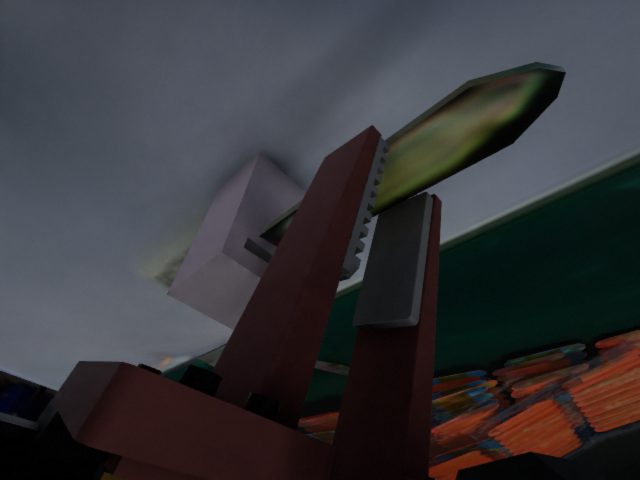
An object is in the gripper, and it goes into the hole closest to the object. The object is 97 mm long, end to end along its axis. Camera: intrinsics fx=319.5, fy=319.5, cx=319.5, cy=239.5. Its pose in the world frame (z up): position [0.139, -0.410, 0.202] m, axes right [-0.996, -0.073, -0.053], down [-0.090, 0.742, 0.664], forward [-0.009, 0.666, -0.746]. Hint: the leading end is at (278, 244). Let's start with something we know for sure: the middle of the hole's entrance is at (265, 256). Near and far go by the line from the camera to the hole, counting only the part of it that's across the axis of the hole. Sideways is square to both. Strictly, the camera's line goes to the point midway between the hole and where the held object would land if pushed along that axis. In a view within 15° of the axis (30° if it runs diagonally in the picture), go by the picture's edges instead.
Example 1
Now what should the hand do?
Tilt the object's back end 2.1° toward the top of the picture and 9.7° away from the viewer, pivoting on its leading end. Then push it straight in.
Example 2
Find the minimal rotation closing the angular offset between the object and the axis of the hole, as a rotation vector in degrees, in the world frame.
[7, -7, -3]
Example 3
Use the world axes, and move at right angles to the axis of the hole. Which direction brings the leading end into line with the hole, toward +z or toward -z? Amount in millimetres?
0.6 mm +z
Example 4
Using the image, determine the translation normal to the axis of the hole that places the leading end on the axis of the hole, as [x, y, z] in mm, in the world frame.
[-0.3, 0.2, 0.6]
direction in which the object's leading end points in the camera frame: [-0.68, 0.39, 0.62]
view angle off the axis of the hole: 51.7°
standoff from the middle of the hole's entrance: 8.6 mm
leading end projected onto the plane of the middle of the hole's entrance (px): (264, 254)
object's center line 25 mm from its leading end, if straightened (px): (326, 211)
